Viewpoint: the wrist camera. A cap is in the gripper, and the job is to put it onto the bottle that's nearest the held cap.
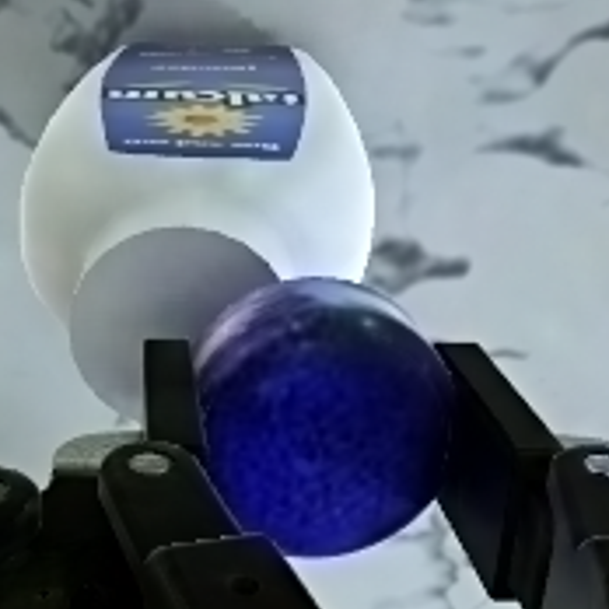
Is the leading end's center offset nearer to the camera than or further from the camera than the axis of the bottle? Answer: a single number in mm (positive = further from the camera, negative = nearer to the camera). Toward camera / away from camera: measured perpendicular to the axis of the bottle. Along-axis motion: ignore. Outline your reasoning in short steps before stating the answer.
Leading end at (305, 398), bottle at (180, 333)
Gap along the axis ≈ 7.9 mm
Pushed straight on, it lands at (303, 374)
Its miss has a component of 39.4 px further from the camera
Scale that way ≈ 5.6 px/mm
Offset = 39.4 / 5.6 = 7.0 mm
Final answer: +7.0
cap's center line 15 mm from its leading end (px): (323, 443)
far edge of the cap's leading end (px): (302, 511)
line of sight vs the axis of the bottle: 25 degrees
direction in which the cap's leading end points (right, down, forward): [-0.02, -0.36, 0.93]
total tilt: 8 degrees
